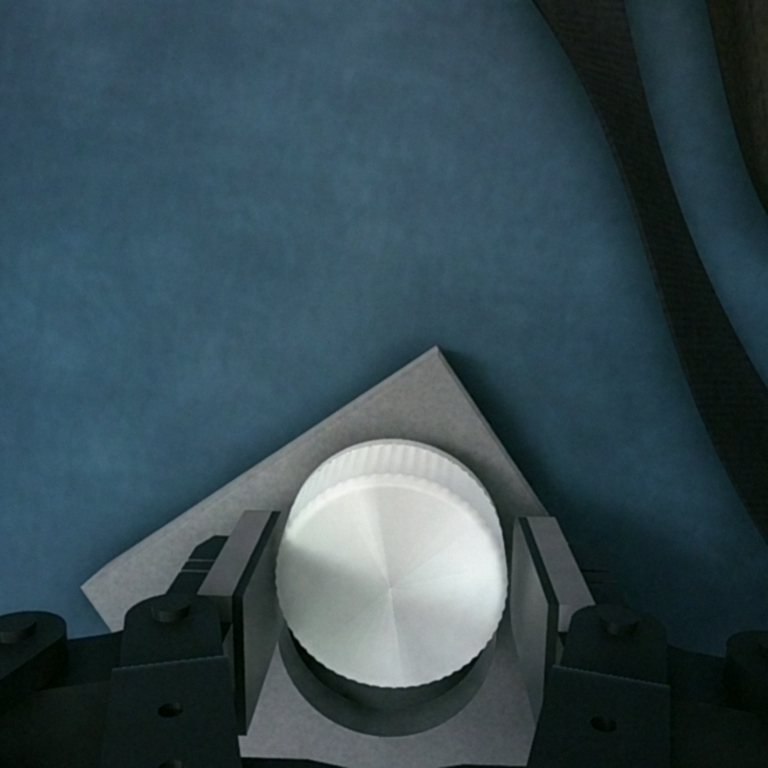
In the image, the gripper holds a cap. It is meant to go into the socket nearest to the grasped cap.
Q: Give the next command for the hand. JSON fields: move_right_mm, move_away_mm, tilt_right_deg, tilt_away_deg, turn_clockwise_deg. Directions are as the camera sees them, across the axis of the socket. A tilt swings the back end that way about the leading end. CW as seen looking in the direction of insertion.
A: {"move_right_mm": -0.2, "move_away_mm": 20.2, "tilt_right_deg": 0, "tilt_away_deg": -9, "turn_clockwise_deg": 0}
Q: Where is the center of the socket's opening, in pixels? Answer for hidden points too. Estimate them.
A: (385, 631)
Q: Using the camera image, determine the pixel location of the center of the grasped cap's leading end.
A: (394, 540)
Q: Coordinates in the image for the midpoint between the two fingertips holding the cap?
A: (397, 575)
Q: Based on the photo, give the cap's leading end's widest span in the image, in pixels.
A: 213 px
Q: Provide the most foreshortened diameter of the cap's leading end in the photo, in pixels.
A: 196 px
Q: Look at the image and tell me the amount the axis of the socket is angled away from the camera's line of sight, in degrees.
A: 22°
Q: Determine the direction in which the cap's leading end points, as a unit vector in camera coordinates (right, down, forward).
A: [0.04, -0.25, 0.97]
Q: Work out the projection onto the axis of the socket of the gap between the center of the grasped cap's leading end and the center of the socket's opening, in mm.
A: 5.2 mm
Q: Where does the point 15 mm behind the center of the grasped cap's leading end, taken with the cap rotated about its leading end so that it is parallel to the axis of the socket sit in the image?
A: (392, 565)
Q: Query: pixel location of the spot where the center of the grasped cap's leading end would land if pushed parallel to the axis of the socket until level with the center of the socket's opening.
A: (395, 533)
